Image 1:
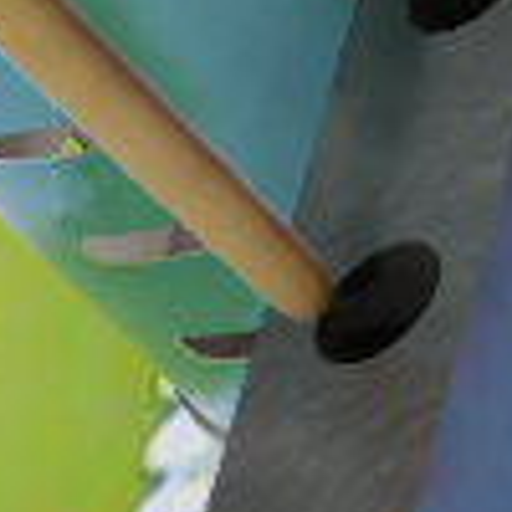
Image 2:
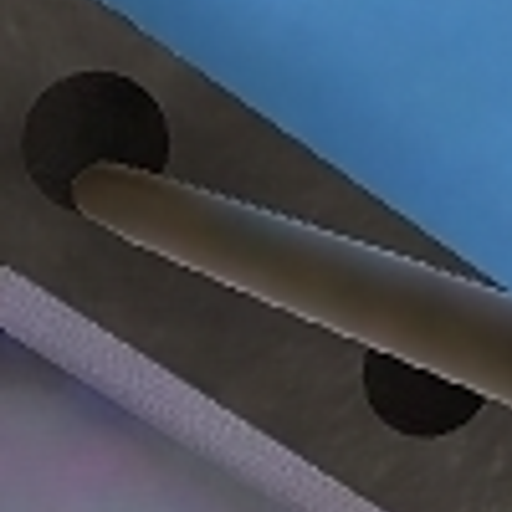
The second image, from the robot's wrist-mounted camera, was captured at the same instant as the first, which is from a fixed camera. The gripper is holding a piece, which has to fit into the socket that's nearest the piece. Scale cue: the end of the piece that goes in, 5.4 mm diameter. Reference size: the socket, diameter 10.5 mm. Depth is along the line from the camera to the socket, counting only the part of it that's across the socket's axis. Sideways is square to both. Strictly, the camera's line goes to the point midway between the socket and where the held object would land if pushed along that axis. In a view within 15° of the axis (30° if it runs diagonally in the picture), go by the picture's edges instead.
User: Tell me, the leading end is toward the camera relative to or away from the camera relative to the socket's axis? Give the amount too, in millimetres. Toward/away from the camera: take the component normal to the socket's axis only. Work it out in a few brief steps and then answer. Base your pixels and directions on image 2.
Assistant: Image 2: leading end at (94, 188), socket at (96, 143)
Image 1: leading end at (320, 306), socket at (377, 302)
Let g be the gap along the axis, d the offset away from image 2's camera, and s the offset downward in image 2
s ≈ 3.2 mm
In image 2 it looks 0.6 mm out along the axis: 0.34 g + 0.94 d - 0.01 s = 0.6
In image 1 it looks 2.4 mm out along the axis: 0.84 g - 0.5 d + 0.19 s = 2.4
Solving: g = 2.1 mm, d = -0.1 mm
Final answer: toward, 0.1 mm

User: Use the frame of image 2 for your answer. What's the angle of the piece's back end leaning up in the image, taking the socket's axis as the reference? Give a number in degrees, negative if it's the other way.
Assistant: -2

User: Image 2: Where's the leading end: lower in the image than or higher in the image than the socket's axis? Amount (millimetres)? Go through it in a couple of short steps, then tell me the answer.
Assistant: Leading end at (94, 188), socket at (96, 143)
Gap along the axis ≈ 2.1 mm
Pushed straight in, it lands at (84, 185)
Its miss has a component of 44.1 px down in the image
Scale that way ≈ 13.77 px/mm
Offset = 44.1 / 13.77 = 3.2 mm
Final answer: lower, 3.2 mm

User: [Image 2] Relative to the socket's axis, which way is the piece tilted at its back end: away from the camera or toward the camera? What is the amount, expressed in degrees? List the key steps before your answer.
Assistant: If it were straight, the piece would be seen about 20° from end-on
It's seen about 18° from end-on
Its back end leans 20 - 18 = 2° toward the camera, so its leading end points away from the camera
Final answer: toward, 2°

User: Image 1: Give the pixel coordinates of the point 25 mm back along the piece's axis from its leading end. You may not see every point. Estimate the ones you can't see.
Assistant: (84, 71)

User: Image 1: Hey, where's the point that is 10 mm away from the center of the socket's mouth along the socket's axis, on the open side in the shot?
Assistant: (289, 211)

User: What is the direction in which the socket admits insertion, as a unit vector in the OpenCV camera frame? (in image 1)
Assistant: [0.64, 0.59, 0.49]

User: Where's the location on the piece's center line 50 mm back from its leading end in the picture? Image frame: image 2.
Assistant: (338, 279)

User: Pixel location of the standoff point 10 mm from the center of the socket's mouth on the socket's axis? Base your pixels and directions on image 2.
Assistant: (146, 154)

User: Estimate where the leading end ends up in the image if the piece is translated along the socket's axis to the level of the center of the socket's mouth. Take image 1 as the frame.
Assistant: (338, 325)
